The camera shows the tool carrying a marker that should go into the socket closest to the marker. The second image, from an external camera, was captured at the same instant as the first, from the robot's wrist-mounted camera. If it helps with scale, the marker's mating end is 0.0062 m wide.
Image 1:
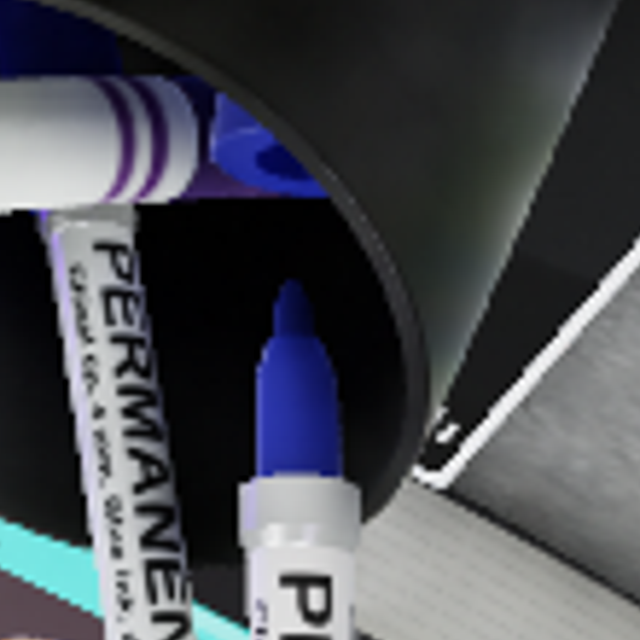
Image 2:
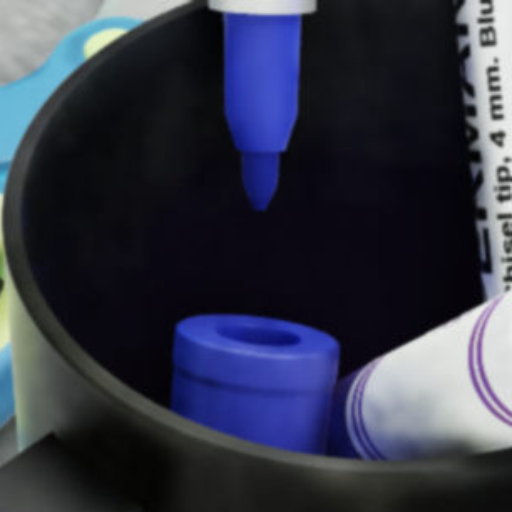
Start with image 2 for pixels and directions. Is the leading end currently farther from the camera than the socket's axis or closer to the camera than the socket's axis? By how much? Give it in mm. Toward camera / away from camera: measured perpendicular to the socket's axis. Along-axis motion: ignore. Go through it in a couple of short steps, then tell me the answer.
Image 2: leading end at [259, 209], socket at [258, 334]
Image 1: leading end at [291, 282], socket at [302, 163]
Let g be the gap along the axis, d the offset away from image 2's camera, and s the offset to the right in image 2
s ≈ -1.5 mm
In image 2 it looks 14.2 mm out along the axis: 0.97 g + 0.23 d = 14.2
In image 1 it looks -0.3 mm across the axis (right is positive): 0.71 d - 0.7 s = -0.3
Solving: g = 15.1 mm, d = -1.9 mm
So: Closer, 1.9 mm
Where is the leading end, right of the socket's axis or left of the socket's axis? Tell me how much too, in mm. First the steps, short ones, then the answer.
Leading end at [259, 209], socket at [258, 334]
Gap along the axis ≈ 15.1 mm
Pushed straight in, it lands at [244, 337]
Its miss has a component of 12.9 px left
Scale that way ≈ 8.69 px/mm
Offset = 12.9 / 8.69 = 1.5 mm
So: Left, 1.5 mm
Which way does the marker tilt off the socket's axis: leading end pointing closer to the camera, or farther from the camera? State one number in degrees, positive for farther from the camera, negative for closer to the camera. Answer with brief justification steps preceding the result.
Leading end at [259, 209]
20 mm back along its center line: [263, 35]
If it were straight, that would be at [279, 37]
The difference has a component of 1.3 px farther from the camera
At about 1.38 px/mm, that's 1.3 / 1.38 = 0.9 mm
Its rear end leans asin(0.9 / 20) = 3° that way, so its leading end points closer to the camera
So: -3
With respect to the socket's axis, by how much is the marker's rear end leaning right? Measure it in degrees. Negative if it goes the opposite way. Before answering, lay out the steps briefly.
Leading end at [259, 209]
20 mm back along its center line: [263, 35]
If it were straight, that would be at [279, 37]
The difference has a component of 16.3 px left
At about 8.86 px/mm, that's 16.3 / 8.86 = 1.8 mm
Its rear end leans asin(1.8 / 20) = 5° that way, so its leading end points right
So: -5
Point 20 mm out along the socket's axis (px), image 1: [291, 333]
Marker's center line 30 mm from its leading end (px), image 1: [300, 557]
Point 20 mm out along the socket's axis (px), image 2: [277, 165]
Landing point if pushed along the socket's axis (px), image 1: [299, 154]
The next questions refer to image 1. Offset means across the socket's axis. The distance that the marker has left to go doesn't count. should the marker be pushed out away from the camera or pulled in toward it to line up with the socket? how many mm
pushed out away from the camera, 2.4 mm
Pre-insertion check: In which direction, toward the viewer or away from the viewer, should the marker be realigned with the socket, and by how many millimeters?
Away from the viewer, 2.4 mm
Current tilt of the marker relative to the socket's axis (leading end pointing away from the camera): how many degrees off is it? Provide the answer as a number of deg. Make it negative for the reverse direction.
2
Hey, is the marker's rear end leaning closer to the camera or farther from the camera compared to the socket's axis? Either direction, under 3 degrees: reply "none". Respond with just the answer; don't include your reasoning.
none
